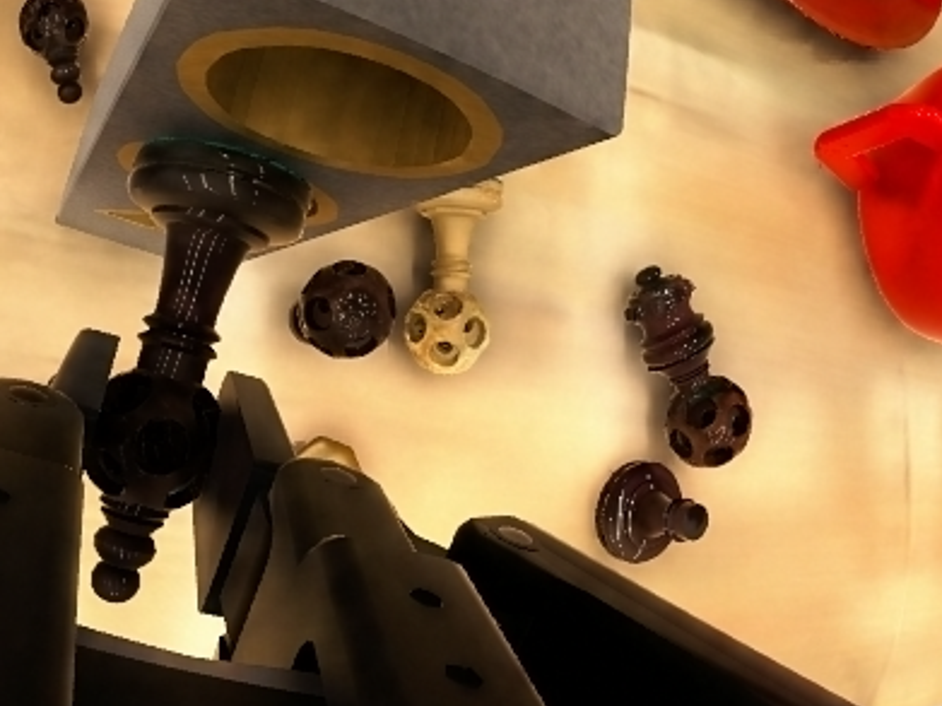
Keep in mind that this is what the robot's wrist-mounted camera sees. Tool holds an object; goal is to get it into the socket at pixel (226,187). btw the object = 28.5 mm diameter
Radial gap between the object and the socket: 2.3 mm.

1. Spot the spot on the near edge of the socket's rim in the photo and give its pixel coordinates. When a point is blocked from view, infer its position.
(234, 160)
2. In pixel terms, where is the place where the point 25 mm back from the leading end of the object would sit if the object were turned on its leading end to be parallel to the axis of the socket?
(184, 327)
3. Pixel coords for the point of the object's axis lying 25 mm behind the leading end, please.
(183, 327)
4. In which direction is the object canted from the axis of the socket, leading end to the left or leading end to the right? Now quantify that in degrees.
0.4° right
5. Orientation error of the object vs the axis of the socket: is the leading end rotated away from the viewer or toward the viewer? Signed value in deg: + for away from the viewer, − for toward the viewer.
-0.7
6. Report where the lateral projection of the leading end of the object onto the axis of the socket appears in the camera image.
(224, 197)
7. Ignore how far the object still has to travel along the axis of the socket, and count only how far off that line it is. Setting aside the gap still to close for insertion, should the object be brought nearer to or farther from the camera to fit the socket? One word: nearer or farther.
farther
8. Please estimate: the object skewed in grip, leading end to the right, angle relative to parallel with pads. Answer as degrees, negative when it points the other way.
+0.5
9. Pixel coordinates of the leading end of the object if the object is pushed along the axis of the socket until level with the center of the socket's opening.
(230, 158)
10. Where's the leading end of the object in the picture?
(227, 170)
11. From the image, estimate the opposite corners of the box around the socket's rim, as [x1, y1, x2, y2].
[136, 150, 317, 219]
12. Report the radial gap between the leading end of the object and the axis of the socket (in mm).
17.3
